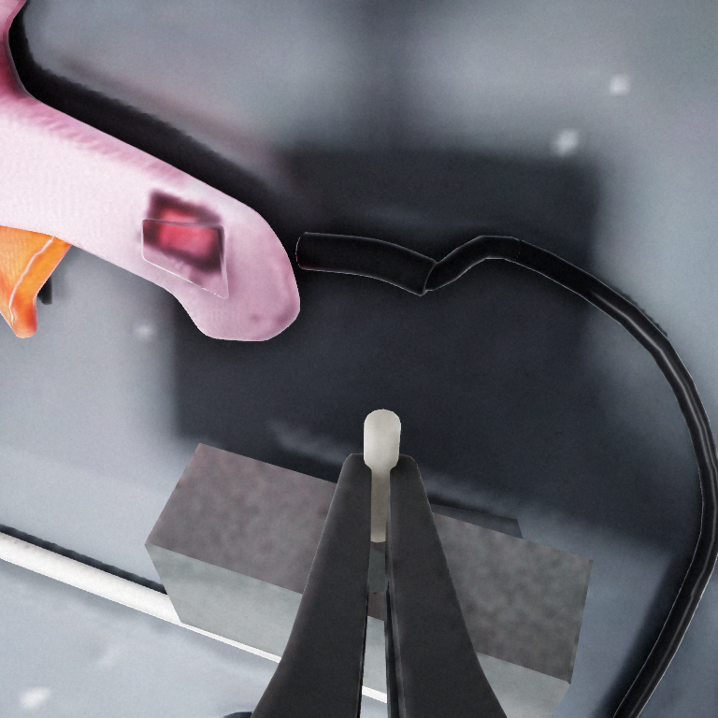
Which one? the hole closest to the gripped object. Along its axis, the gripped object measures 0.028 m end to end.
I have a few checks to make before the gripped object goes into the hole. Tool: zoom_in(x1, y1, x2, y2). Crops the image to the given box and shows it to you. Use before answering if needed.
zoom_in(270, 390, 540, 660)
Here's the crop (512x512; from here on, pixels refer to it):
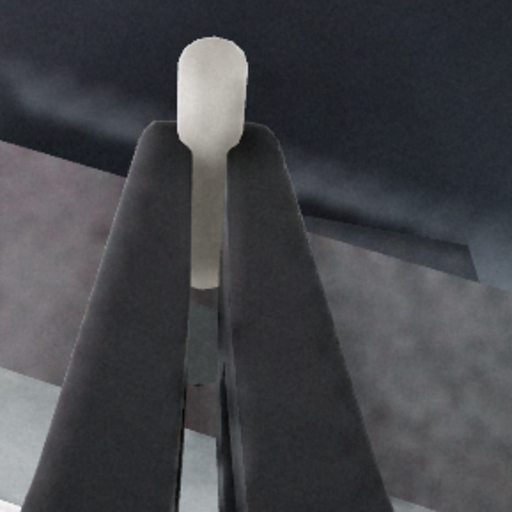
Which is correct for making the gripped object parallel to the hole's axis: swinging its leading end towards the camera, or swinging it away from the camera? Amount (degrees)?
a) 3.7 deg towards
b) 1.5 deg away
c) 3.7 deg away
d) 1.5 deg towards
b
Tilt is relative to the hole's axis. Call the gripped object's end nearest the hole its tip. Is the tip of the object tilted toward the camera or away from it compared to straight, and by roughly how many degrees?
Toward the camera, 1.5°
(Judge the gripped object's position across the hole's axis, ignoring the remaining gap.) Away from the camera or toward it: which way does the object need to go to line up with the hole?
toward
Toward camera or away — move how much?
2 mm toward the camera.
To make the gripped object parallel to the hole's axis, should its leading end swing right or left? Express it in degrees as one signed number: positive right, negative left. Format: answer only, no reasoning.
0.8
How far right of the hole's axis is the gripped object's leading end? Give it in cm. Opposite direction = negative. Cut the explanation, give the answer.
0.0
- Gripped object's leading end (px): (203, 266)
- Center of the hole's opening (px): (199, 344)
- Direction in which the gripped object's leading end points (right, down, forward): [-0.01, 0.64, 0.77]
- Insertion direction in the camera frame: [0.01, 0.62, 0.78]
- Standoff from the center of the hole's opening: 1.1 cm
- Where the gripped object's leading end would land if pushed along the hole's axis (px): (201, 327)
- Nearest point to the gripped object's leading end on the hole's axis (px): (200, 284)
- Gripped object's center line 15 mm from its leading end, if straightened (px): (205, 170)
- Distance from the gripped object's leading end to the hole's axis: 0.2 cm
